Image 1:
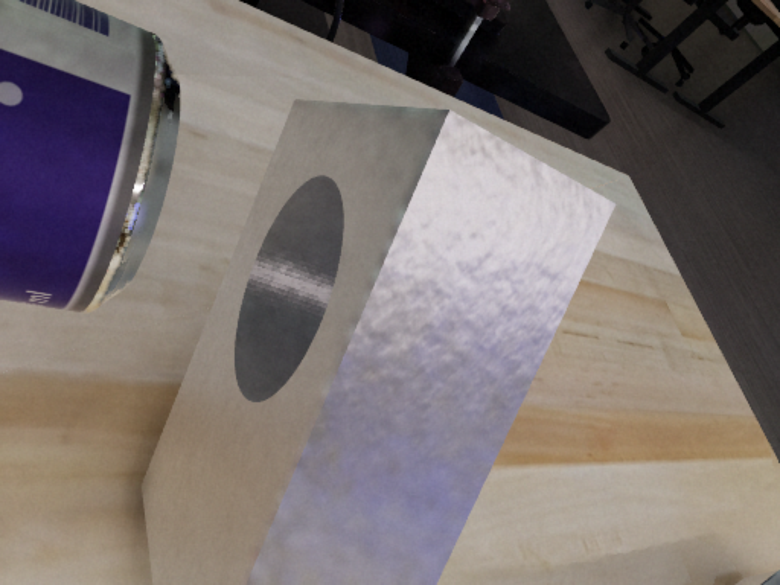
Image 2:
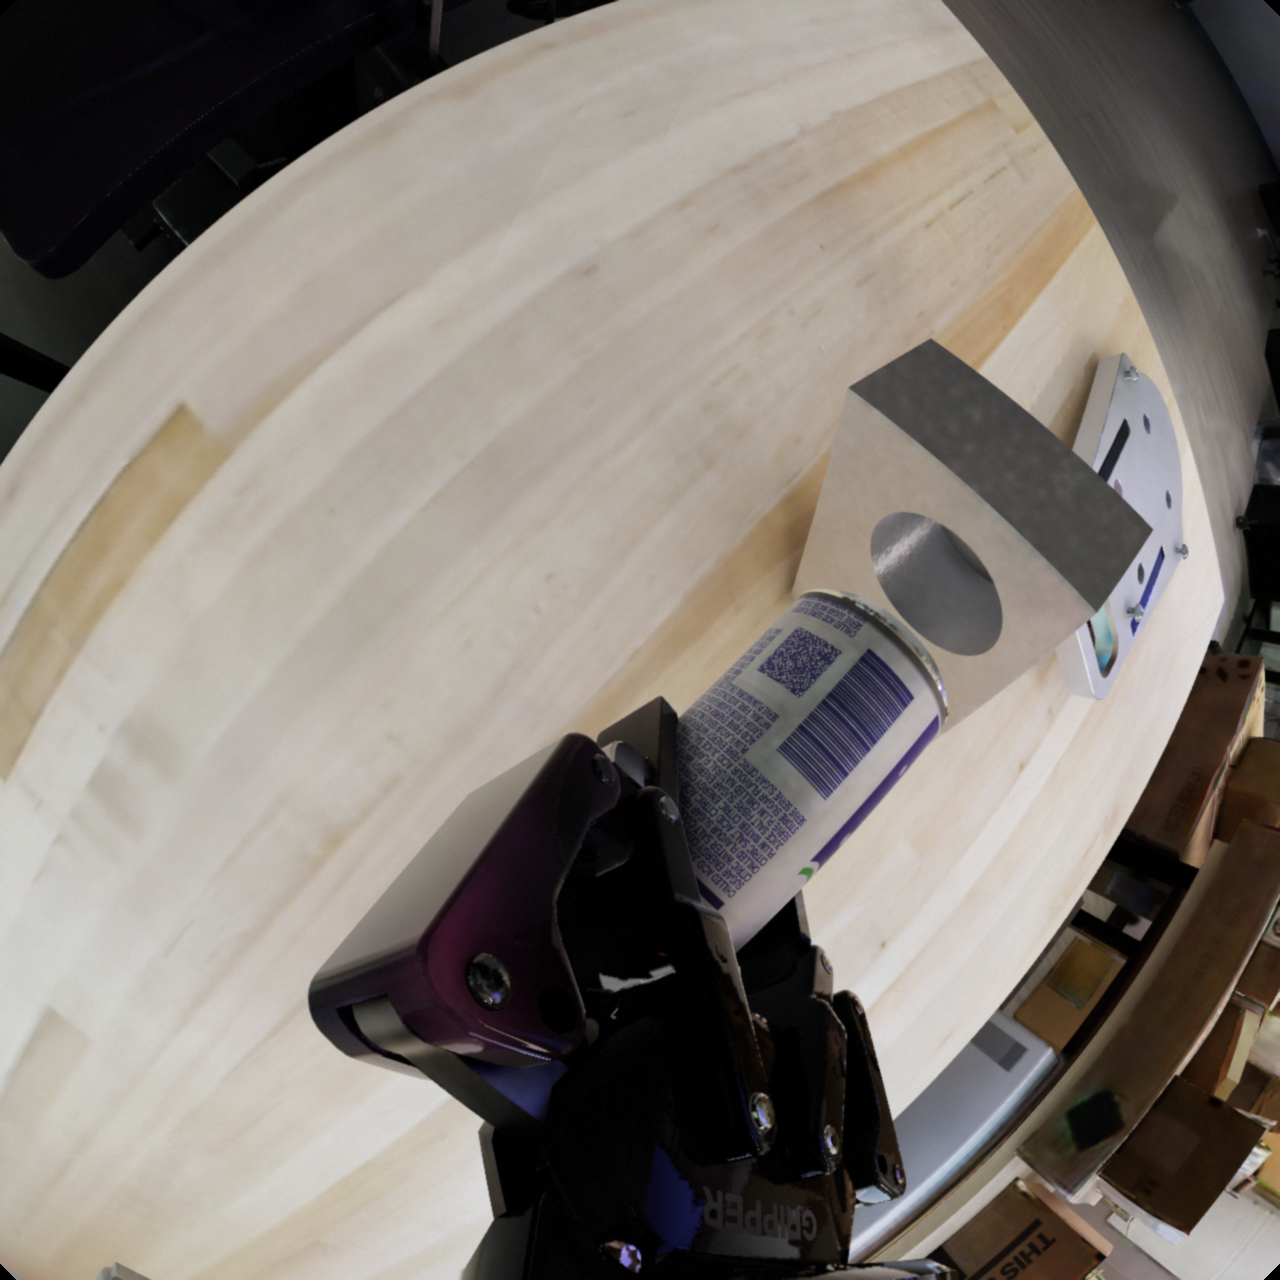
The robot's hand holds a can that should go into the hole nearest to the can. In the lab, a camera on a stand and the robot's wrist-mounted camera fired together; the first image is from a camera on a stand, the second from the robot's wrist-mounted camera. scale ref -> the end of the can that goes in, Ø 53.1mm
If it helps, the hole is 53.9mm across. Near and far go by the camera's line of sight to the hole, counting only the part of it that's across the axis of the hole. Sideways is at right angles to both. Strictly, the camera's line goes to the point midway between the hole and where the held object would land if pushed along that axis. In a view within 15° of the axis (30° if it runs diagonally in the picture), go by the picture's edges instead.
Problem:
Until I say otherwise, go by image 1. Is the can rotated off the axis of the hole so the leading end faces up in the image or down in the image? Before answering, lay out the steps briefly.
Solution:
Leading end at (141, 182)
20 mm back along its center line: (23, 148)
If it were straight, that would be at (26, 138)
The difference has a component of 10.4 px down in the image
At about 5.71 px/mm, that's 10.4 / 5.71 = 1.8 mm
Its tail end leans asin(1.8 / 20) = 5° that way, so its leading end points up in the image
Final answer: up
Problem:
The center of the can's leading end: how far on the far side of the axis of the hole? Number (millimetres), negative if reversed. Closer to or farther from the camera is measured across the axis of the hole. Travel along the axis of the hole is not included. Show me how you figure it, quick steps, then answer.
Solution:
Image 1: leading end at (141, 182), hole at (282, 285)
Image 2: leading end at (880, 650), hole at (933, 586)
Let g be the gap along the axis, d the offset away from image 1's camera, and s the offset downward in image 1
s ≈ -10.7 mm
In image 1 it looks 31.6 mm out along the axis: 0.94 g + 0.34 d + 0.01 s = 31.6
In image 2 it looks 3.3 mm across the axis (down is positive): -0.96 d + 0.27 s = 3.3
Solving: g = 36.1 mm, d = -6.4 mm
Final answer: -6.4
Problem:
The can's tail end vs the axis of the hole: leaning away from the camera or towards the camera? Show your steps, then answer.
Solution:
If it were straight, the can would be seen about 84° from end-on
It's seen about 79° from end-on
Its tail end leans 84 - 79 = 5° towards the camera, so its leading end points away from the camera
Final answer: towards
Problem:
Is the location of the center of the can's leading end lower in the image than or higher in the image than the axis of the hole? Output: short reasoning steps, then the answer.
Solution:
Leading end at (141, 182), hole at (282, 285)
Gap along the axis ≈ 36.1 mm
Pushed straight in, it lands at (308, 244)
Its miss has a component of 47.6 px up in the image
Scale that way ≈ 4.43 px/mm
Offset = 47.6 / 4.43 = 10.7 mm
Final answer: higher
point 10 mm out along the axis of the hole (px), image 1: (242, 272)
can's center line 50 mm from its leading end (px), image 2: (757, 784)
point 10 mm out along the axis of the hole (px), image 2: (914, 604)
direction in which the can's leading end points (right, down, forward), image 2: [0.72, -0.68, 0.15]
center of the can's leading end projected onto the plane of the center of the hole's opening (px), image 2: (956, 579)
